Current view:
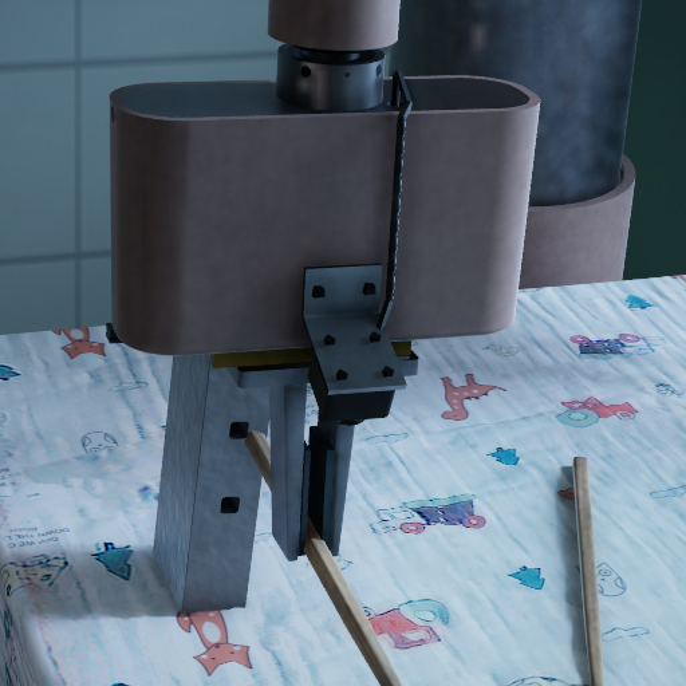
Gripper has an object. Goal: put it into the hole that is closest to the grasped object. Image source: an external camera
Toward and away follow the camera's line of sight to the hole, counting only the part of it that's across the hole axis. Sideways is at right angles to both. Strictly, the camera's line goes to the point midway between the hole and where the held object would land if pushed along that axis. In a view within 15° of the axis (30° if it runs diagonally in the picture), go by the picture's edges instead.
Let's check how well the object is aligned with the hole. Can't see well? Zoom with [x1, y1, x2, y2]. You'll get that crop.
[170, 370, 310, 510]
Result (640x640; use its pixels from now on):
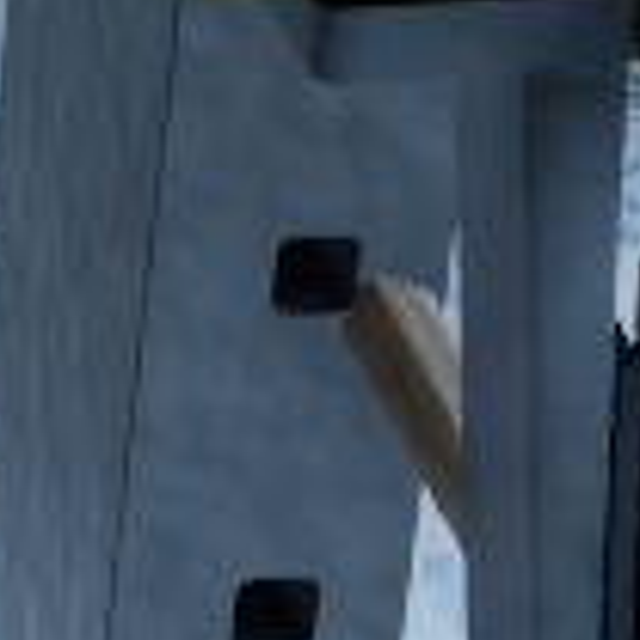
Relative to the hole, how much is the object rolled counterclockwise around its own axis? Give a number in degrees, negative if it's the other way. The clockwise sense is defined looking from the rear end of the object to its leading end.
-15
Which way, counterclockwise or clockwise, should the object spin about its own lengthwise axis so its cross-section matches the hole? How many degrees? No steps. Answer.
Counterclockwise, 15°
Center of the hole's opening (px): (316, 275)
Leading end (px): (380, 303)
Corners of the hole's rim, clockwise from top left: (278, 237), (364, 234), (354, 312), (268, 316)
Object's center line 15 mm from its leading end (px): (426, 384)
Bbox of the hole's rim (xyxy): [268, 234, 364, 316]
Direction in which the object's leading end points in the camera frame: [-0.30, -0.43, 0.85]
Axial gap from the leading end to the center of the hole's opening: 10.4 mm
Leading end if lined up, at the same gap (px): (349, 330)
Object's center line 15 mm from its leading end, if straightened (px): (429, 384)
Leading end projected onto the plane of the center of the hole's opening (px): (346, 248)
